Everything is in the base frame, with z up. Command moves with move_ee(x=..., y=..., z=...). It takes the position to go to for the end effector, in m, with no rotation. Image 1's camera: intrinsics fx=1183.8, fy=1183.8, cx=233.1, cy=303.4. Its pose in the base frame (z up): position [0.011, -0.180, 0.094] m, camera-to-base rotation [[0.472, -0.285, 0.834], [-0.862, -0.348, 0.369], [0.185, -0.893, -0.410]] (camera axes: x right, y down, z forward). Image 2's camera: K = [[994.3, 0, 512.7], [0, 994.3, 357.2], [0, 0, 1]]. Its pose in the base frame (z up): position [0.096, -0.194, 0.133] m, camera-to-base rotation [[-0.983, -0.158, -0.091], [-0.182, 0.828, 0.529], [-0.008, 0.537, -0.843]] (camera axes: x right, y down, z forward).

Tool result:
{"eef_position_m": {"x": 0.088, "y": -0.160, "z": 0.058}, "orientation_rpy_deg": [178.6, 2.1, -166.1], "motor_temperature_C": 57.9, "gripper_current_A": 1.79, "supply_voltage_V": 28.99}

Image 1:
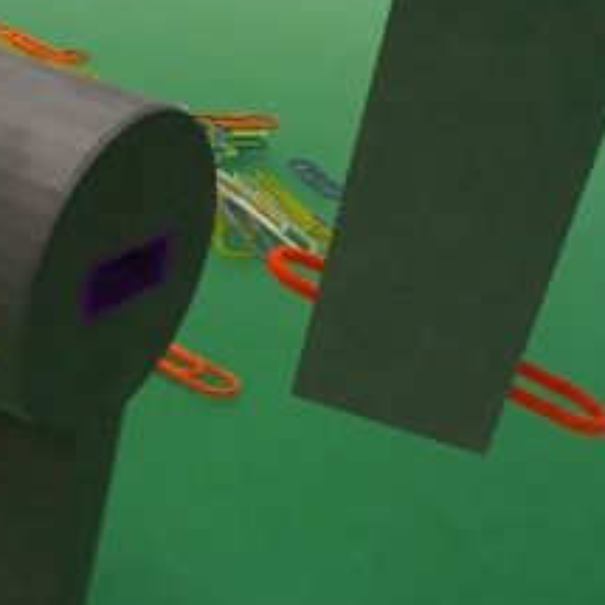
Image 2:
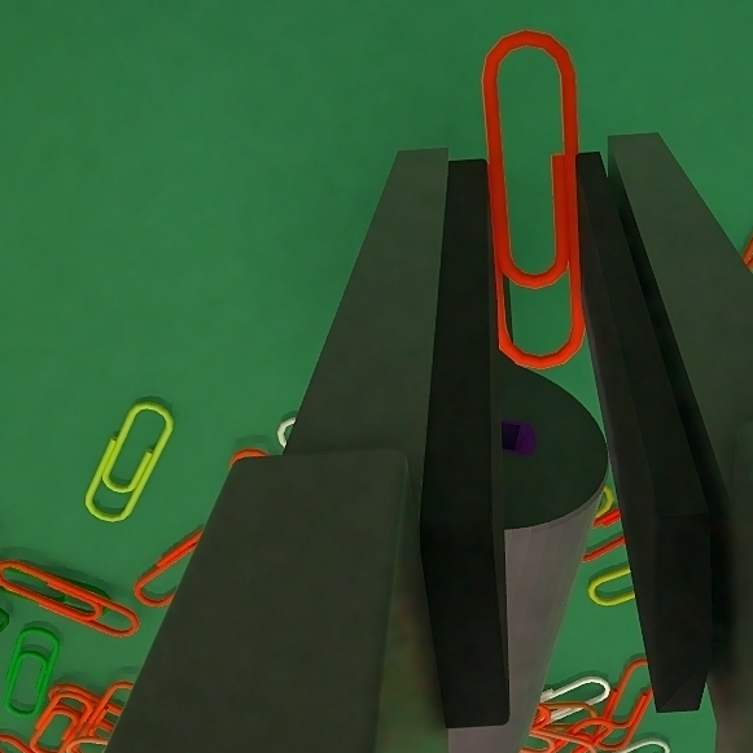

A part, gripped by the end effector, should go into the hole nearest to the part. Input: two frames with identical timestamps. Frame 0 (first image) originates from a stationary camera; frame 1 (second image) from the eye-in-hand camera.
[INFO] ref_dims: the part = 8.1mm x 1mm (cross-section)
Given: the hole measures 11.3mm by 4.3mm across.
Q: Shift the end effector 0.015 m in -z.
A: move_ee(x=0.088, y=-0.160, z=0.043)
